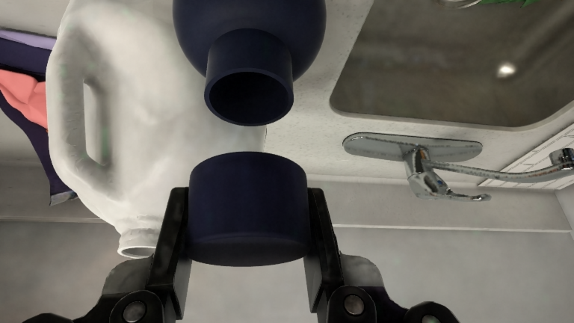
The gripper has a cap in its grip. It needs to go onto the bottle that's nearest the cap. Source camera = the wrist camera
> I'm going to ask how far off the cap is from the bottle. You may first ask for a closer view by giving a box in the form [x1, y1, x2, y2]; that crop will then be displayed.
[60, 0, 380, 320]
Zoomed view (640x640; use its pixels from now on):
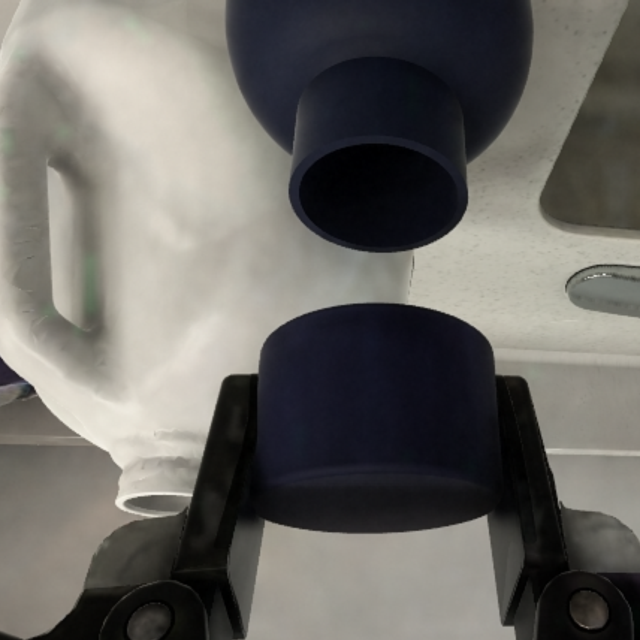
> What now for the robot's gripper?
Shift the cap 0.0005 m to the left and 0.0041 m toward the viewer. Then slide it straight on.
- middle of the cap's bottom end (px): (379, 358)
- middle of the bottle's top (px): (379, 200)
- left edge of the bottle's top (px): (288, 197)
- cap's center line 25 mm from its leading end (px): (377, 493)
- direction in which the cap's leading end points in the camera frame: [-0.05, -0.87, 0.48]
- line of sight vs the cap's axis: 64°
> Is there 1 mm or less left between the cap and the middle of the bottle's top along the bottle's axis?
no
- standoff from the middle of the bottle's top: 0.0341 m
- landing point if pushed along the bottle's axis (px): (381, 213)
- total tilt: 1°
